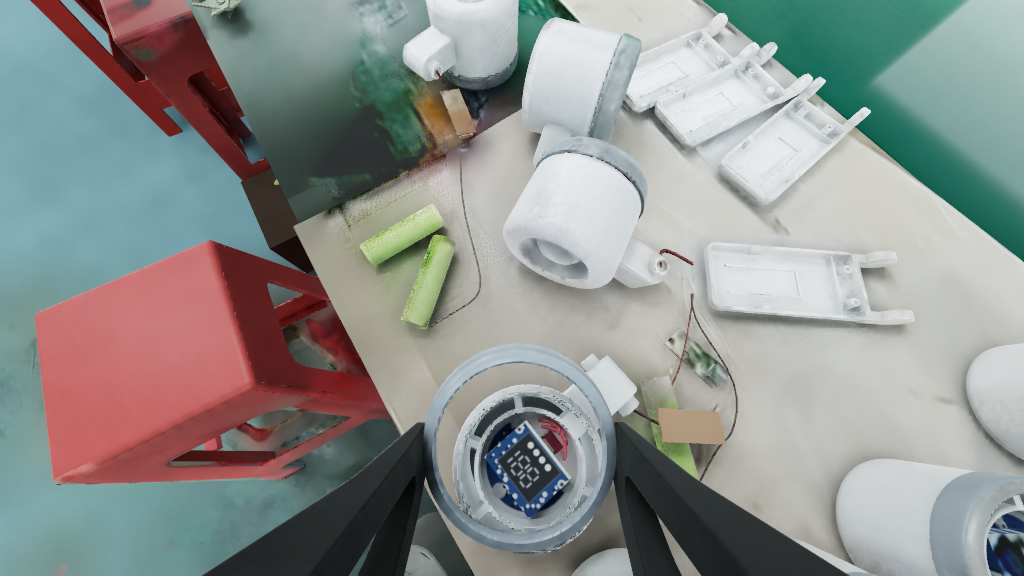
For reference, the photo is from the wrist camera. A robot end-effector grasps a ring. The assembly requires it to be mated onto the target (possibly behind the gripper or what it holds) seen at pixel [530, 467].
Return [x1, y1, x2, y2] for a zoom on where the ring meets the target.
[310, 166, 720, 576]
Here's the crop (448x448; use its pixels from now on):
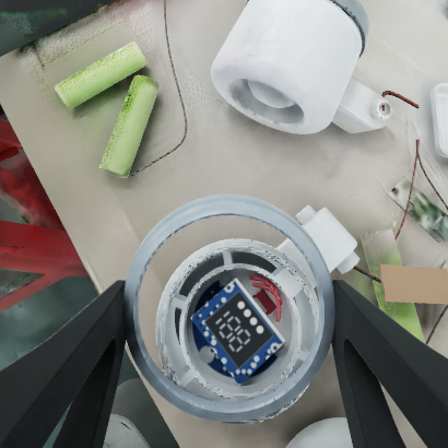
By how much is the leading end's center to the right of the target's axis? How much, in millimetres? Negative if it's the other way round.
-4.3
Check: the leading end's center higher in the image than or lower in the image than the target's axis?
higher
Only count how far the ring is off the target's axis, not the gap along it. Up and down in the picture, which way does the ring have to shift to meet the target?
Down
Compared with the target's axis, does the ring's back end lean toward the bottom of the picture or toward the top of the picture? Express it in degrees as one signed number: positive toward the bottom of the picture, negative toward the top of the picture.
13
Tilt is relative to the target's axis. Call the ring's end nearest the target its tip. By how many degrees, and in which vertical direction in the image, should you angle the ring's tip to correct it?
13° down
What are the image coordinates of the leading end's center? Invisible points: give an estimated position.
[228, 296]
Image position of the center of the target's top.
[240, 329]
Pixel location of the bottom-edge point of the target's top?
[241, 423]
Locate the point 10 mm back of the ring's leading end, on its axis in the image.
[228, 308]
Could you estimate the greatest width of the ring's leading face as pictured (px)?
211 px
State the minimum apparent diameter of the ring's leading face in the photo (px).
202 px
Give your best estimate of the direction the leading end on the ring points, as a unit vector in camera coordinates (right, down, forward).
[0.01, 0.11, 0.99]
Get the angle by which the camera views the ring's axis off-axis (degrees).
17°
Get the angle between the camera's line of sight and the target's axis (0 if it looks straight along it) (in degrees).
9°
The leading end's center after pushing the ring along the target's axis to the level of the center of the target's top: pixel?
[227, 292]
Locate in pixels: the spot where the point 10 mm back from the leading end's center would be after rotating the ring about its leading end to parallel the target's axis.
[229, 299]
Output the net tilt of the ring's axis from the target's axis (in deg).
13°
